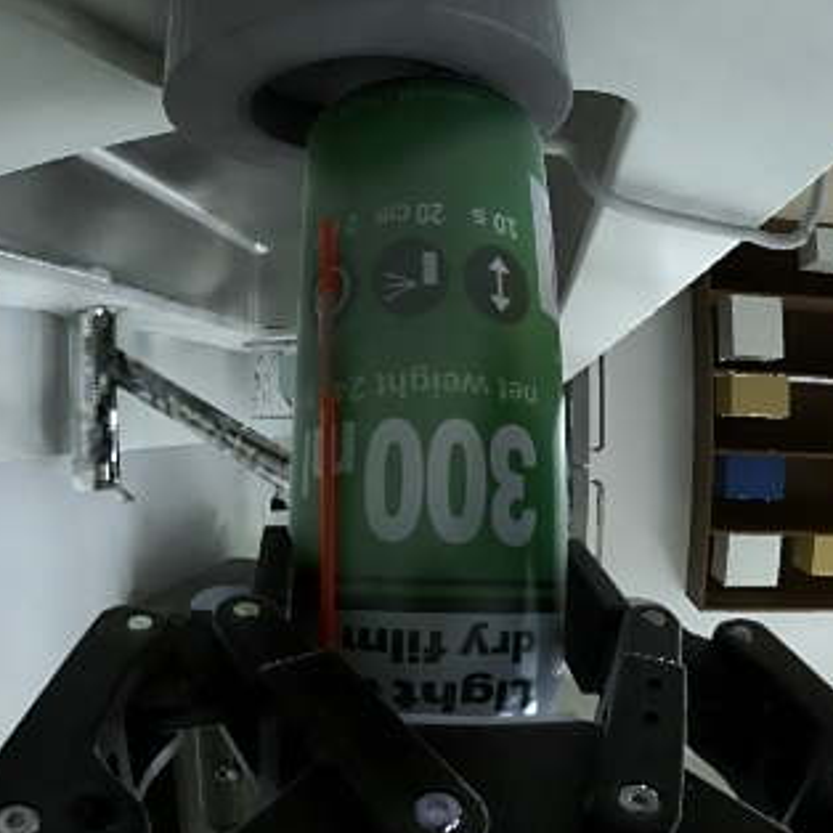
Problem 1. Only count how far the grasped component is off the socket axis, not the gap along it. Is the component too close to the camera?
No.

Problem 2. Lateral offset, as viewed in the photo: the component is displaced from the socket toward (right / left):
Right

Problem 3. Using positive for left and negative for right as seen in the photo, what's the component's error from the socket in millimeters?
-15 mm

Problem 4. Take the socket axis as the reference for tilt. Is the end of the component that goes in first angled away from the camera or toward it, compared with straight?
away
